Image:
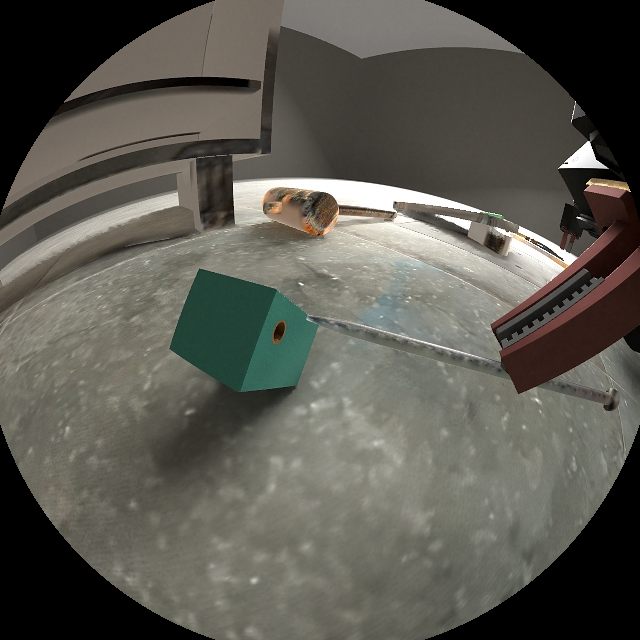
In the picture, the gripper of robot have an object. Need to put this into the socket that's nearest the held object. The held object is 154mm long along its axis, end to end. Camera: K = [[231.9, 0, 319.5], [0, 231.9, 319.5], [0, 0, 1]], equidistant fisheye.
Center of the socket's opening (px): (279, 332)
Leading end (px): (307, 317)
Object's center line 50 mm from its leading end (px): (443, 354)
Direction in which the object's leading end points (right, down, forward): [-0.92, -0.25, 0.31]
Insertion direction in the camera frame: [-0.91, -0.29, 0.31]
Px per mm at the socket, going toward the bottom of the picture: 2.8
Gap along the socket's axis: 6.0 mm
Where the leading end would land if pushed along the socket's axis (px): (293, 312)
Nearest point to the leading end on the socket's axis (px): (294, 337)
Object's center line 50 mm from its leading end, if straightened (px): (441, 360)
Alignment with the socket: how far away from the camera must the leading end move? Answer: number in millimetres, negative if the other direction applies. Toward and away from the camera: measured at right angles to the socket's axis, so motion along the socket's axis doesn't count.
-6.1
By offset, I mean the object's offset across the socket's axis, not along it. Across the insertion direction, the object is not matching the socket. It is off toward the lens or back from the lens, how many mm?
Back from the lens, 6.1 mm.
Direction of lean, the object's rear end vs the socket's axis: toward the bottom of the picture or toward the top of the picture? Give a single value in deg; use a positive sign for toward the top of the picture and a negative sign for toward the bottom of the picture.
2
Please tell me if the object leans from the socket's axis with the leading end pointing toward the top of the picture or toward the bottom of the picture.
Down
